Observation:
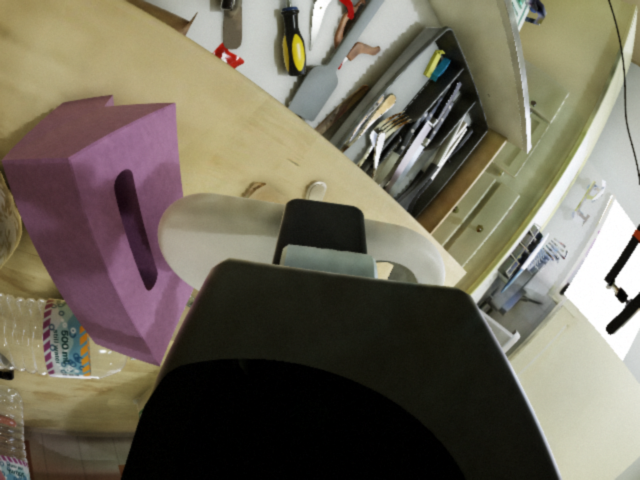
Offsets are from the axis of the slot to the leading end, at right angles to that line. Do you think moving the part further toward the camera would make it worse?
No
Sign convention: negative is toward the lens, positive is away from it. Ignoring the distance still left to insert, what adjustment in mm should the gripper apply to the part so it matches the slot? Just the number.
-5.2
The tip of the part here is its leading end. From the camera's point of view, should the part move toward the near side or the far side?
Toward the near side.
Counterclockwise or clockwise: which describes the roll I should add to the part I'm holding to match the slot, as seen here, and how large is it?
Clockwise, 6°.
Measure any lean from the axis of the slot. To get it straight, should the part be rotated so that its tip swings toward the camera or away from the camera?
Toward the camera
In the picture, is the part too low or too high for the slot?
It's too low in the picture.
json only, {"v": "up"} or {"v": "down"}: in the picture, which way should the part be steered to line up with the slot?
{"v": "up"}
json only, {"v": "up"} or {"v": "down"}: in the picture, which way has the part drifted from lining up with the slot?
{"v": "down"}
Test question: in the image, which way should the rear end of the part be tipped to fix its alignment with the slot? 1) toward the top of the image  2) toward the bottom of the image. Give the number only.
1
